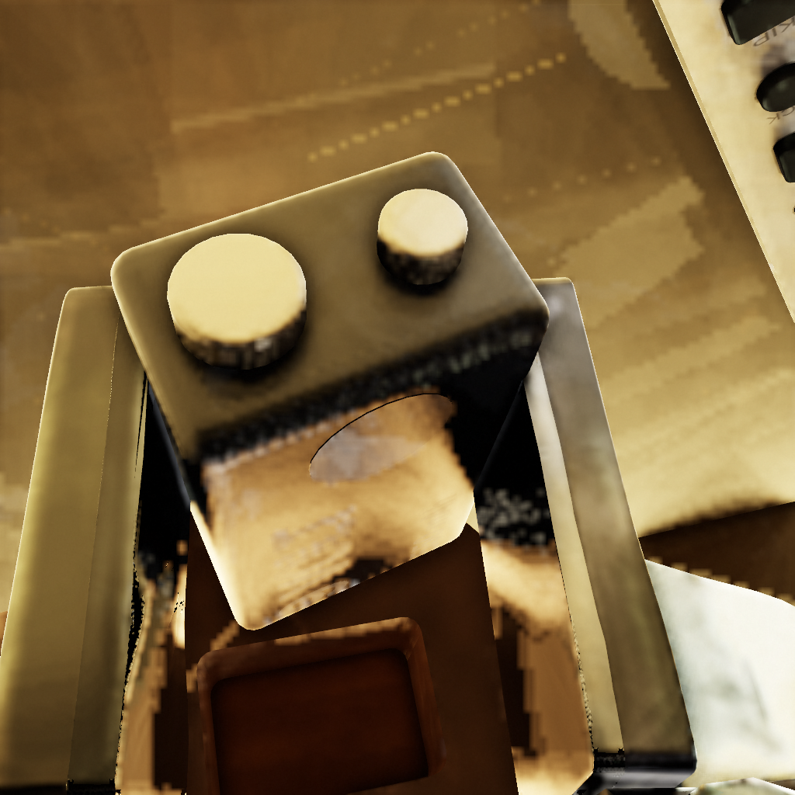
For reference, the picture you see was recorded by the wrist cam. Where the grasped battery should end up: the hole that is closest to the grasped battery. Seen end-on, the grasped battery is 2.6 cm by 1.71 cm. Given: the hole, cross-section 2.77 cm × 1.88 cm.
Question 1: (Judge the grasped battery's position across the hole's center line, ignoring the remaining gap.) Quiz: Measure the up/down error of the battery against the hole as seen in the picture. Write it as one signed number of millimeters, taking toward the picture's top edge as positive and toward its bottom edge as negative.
+17 mm
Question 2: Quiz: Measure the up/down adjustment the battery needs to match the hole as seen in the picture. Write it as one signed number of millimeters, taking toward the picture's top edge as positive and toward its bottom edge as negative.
-17 mm
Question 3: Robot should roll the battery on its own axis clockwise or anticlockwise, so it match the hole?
clockwise
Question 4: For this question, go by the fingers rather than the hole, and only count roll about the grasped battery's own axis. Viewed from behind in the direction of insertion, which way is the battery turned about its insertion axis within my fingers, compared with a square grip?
Anticlockwise
